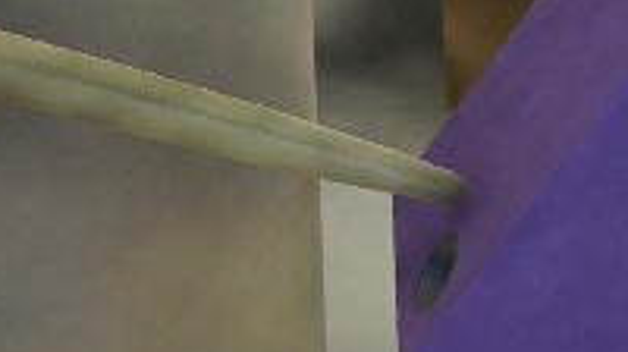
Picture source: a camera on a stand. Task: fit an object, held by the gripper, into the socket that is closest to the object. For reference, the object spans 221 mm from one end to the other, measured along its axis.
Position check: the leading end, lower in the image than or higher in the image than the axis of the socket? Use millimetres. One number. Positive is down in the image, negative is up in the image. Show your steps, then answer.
Leading end at (460, 190), socket at (436, 273)
Gap along the axis ≈ 1.2 mm
Pushed straight in, it lands at (473, 197)
Its miss has a component of 84.4 px up in the image
Scale that way ≈ 13.46 px/mm
Offset = 84.4 / 13.46 = 6.3 mm
=> -6.3
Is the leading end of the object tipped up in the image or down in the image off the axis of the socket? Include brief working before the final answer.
Leading end at (460, 190)
20 mm back along its center line: (200, 119)
If it were straight, that would be at (222, 70)
The difference has a component of 53.6 px down in the image
At about 14.08 px/mm, that's 53.6 / 14.08 = 3.8 mm
Its rear end leans asin(3.8 / 20) = 11° that way, so its leading end points up in the image
=> Up
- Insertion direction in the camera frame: [0.80, 0.44, 0.40]
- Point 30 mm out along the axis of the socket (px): (68, 93)
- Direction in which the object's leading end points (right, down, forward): [0.88, 0.27, 0.38]
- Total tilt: 11°
